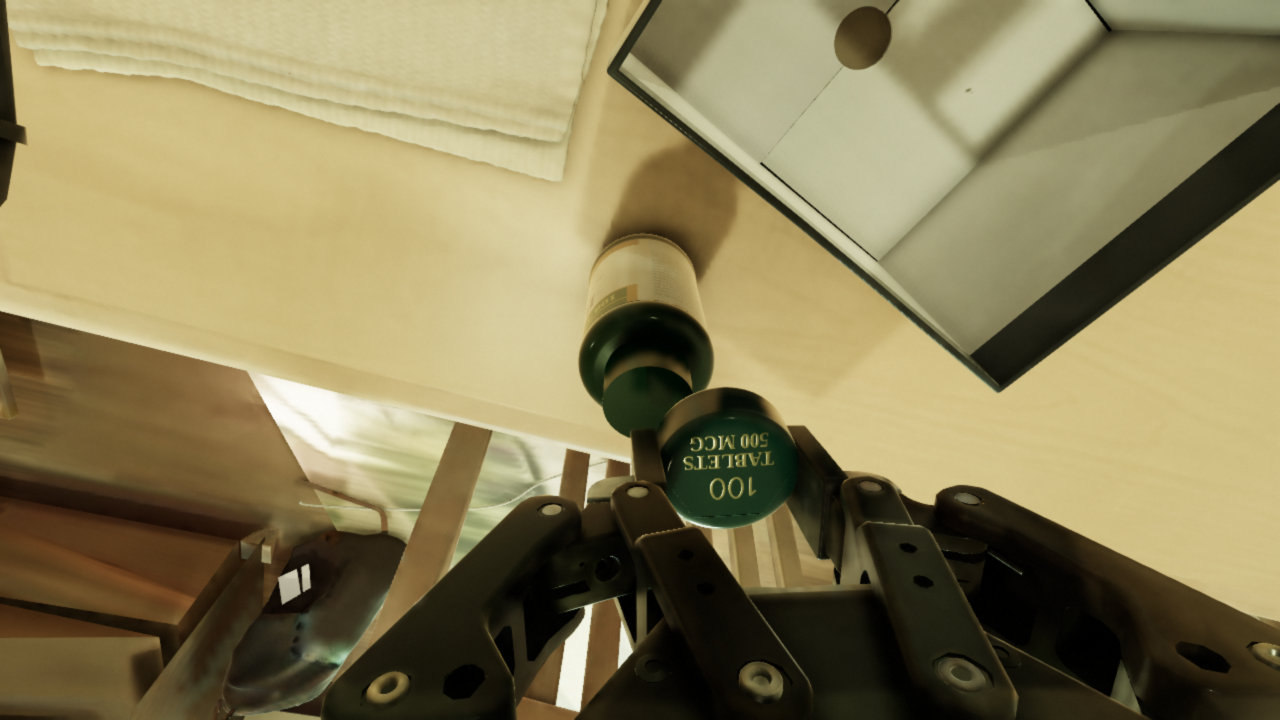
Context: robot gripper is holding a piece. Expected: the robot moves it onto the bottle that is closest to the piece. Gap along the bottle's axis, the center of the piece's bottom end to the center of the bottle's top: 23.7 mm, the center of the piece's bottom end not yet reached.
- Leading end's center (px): (720, 444)
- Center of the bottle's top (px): (648, 405)
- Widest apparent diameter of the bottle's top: 92 px
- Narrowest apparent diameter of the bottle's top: 75 px
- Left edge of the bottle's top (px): (602, 410)
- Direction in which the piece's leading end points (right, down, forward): [-0.01, -0.44, 0.90]
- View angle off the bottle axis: 36°
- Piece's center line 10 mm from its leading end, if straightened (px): (725, 467)
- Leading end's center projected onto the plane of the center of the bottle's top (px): (710, 397)

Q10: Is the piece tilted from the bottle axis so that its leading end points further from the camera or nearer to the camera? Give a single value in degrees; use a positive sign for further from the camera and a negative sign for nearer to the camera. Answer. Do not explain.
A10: 5

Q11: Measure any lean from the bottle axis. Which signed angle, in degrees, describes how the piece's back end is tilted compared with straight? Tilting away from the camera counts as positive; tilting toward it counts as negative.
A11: -5°
